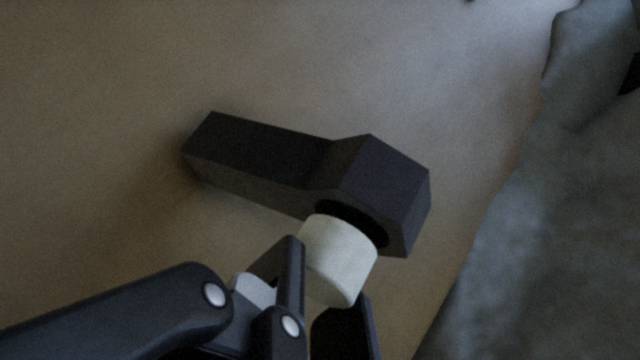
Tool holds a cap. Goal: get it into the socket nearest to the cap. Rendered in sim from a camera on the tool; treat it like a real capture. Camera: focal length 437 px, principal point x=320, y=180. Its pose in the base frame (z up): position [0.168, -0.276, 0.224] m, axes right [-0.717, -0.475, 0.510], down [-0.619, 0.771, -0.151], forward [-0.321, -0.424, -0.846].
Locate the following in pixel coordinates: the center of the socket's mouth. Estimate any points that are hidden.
x=350, y=224
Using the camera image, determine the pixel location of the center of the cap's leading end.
x=340, y=239
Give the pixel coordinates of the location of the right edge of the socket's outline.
x=388, y=245
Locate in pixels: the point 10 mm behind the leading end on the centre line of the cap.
x=326, y=264
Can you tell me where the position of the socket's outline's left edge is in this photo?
x=314, y=204
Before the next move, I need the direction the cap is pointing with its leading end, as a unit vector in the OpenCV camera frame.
[0.47, -0.73, 0.49]
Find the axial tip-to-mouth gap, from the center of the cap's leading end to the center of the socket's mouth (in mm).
9.7 mm
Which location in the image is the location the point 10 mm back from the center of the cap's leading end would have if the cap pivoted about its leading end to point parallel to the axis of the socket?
x=326, y=265
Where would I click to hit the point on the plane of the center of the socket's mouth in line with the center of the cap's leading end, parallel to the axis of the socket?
x=353, y=215
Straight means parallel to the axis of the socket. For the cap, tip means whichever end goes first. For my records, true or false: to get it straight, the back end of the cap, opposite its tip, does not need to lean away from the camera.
False
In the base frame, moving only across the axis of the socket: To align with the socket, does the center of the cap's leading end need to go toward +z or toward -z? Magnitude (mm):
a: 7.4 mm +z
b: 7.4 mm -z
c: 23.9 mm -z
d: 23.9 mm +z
b
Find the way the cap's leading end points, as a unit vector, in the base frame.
[-0.04, -1.00, -0.06]
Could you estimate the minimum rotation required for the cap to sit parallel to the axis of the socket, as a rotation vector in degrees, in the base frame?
[-4, 0, 2]
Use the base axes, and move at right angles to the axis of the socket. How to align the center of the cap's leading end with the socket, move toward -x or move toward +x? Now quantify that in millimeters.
-x, 4.6 mm
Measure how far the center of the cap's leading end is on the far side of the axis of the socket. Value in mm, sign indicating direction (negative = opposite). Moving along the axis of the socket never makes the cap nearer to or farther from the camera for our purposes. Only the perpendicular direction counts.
-8.7
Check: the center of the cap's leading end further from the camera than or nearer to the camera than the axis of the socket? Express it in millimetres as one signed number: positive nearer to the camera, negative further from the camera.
+8.7
